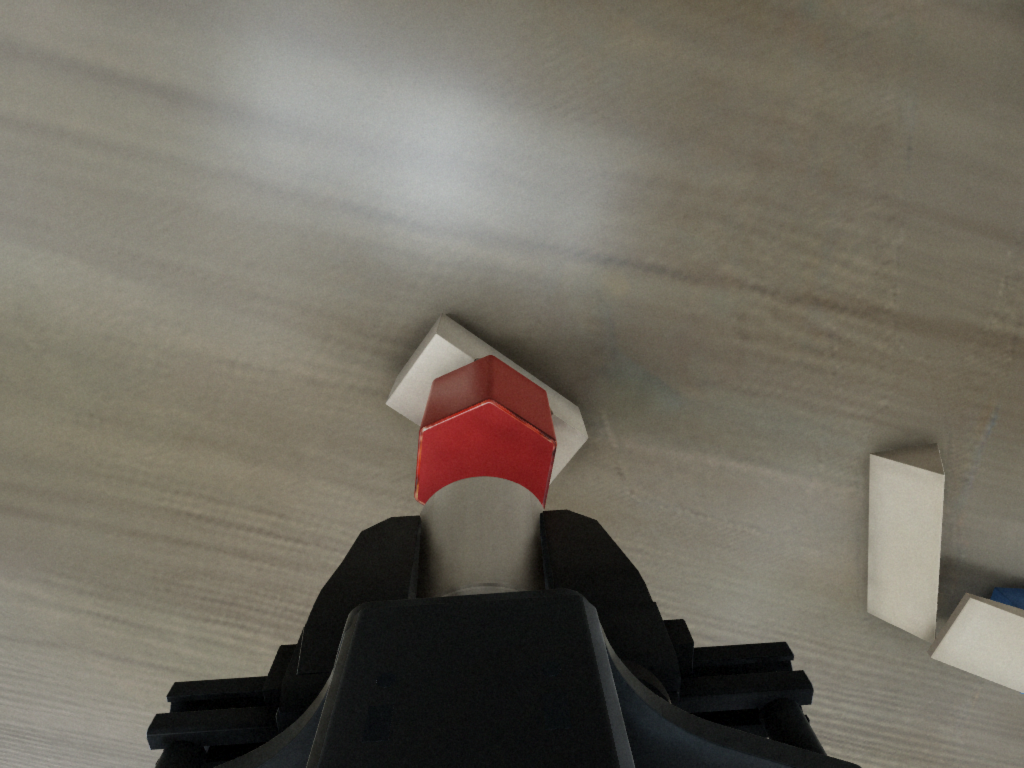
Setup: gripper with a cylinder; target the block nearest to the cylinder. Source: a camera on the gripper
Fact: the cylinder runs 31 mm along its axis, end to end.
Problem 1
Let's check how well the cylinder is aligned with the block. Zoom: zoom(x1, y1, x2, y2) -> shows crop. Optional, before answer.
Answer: zoom(260, 360, 560, 660)
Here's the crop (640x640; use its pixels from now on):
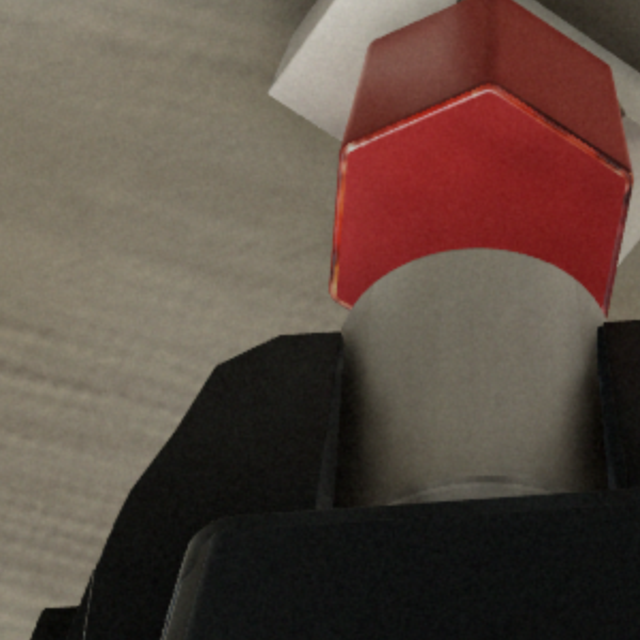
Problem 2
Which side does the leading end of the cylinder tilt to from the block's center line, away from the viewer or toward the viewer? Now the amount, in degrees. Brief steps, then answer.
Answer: If it were straight, the cylinder would be seen about 31° from end-on
It's seen about 43° from end-on
Its back end leans 43 - 31 = 12° away from the viewer, so its leading end points toward the viewer
=> Toward, 12°
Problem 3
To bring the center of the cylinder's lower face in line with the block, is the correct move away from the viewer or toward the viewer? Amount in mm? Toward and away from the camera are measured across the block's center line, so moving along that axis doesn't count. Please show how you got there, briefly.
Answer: Leading end at (475, 351), block at (479, 238)
Gap along the axis ≈ 31.9 mm
Pushed straight on, it lands at (479, 218)
Its miss has a component of 20.2 px toward the viewer
Scale that way ≈ 7.08 px/mm
Offset = 20.2 / 7.08 = 2.9 mm
=> Away, 2.9 mm
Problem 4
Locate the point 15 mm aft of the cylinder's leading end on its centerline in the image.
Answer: (477, 459)
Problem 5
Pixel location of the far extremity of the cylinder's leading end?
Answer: (471, 448)
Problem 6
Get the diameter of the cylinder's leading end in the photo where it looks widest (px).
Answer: 274 px
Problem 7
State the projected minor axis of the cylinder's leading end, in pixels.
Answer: 203 px
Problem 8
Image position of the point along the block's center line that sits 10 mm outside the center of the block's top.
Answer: (478, 276)
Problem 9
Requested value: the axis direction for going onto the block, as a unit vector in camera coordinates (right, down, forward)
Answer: [-0.02, -0.33, 0.94]
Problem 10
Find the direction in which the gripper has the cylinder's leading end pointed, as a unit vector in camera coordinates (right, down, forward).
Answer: [-0.05, -0.52, 0.85]
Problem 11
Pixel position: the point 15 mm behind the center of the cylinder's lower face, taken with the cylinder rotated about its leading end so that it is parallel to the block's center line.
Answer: (472, 433)
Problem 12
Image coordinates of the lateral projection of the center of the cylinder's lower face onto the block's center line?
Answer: (475, 374)
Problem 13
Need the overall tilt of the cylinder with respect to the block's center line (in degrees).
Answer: 12°
